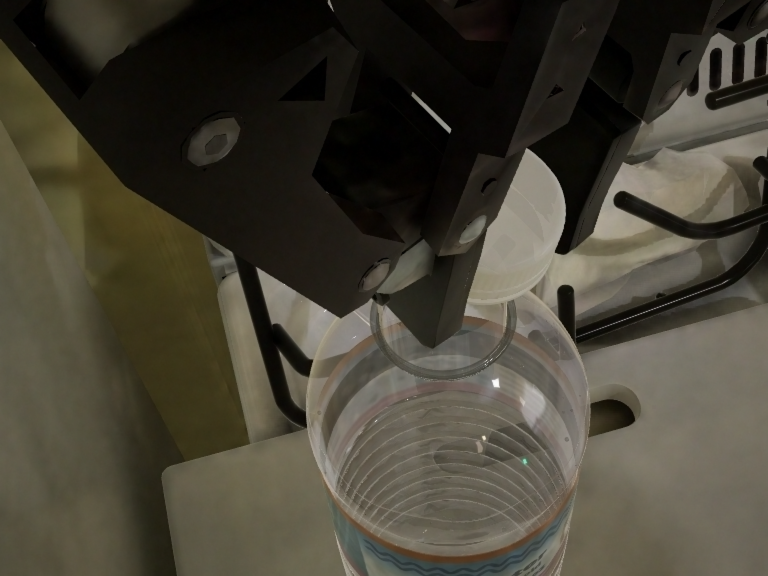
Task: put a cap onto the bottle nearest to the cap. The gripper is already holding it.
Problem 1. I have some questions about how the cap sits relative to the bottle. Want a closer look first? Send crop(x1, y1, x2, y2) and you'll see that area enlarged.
crop(280, 30, 610, 360)
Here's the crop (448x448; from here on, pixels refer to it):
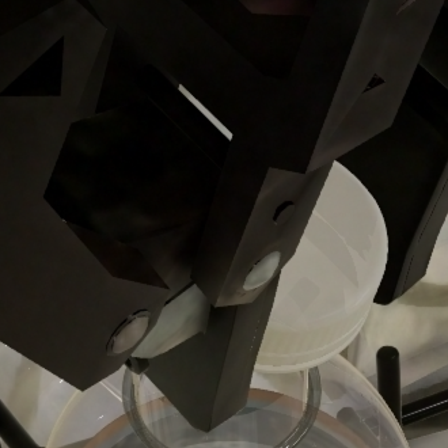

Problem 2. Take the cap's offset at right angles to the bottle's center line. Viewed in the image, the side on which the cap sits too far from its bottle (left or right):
Right

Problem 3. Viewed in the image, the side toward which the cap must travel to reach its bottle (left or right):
Left

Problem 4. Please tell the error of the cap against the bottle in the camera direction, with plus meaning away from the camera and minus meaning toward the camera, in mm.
+6.3 mm

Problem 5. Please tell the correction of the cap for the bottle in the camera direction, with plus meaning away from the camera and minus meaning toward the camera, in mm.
-6.3 mm

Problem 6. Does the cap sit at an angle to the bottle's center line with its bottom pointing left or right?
left

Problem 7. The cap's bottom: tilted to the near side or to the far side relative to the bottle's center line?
far side

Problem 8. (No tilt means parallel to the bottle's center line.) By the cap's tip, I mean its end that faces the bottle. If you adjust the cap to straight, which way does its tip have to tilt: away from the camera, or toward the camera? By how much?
Toward the camera, 8 degrees

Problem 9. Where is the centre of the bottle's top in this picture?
(221, 384)

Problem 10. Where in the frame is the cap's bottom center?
(266, 277)

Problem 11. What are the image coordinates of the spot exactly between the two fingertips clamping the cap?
(260, 307)

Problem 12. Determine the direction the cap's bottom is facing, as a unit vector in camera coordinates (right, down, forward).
[-0.08, 0.44, 0.90]

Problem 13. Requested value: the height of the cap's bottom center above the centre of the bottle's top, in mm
16.7 mm

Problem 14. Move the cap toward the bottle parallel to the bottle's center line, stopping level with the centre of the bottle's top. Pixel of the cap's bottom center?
(266, 347)
